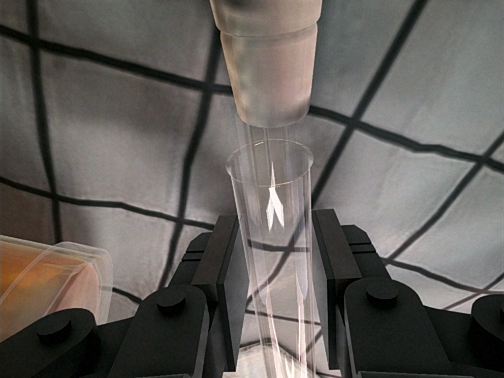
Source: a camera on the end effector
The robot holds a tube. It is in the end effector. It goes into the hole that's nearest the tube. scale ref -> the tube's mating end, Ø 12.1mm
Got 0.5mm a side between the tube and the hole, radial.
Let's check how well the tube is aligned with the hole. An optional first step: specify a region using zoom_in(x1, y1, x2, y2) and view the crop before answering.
zoom_in(160, 20, 390, 250)
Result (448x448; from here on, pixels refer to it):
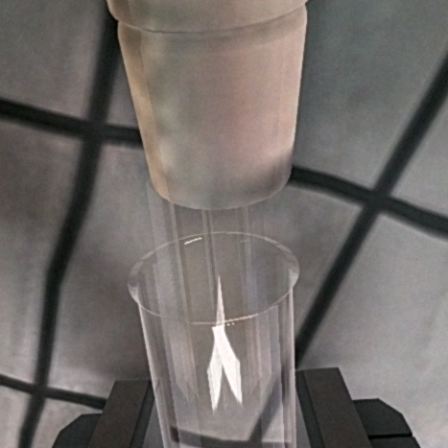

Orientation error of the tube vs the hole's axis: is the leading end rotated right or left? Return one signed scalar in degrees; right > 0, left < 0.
-1.2

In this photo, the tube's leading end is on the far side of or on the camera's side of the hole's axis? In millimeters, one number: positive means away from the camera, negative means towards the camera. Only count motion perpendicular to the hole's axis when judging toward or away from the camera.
3.0

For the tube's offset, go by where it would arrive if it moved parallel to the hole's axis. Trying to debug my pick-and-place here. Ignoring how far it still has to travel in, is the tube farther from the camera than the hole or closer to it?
Farther

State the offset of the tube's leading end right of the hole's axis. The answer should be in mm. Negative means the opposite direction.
-1.9

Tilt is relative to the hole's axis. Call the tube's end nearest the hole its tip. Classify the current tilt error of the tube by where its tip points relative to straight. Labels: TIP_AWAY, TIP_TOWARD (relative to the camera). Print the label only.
TIP_AWAY

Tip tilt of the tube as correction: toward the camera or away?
As correction, the tip should be tilted 4.9° toward the camera.

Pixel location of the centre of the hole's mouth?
(220, 176)

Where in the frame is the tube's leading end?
(203, 176)

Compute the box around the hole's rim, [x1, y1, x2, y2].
[159, 148, 282, 207]

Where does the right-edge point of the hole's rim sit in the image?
(283, 170)

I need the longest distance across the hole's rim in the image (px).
123

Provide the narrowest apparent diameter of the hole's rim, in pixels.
58

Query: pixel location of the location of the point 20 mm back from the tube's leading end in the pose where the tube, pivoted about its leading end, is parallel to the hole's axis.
(214, 314)

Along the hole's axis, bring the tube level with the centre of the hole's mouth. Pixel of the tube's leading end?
(202, 164)

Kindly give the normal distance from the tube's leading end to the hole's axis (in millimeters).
3.6
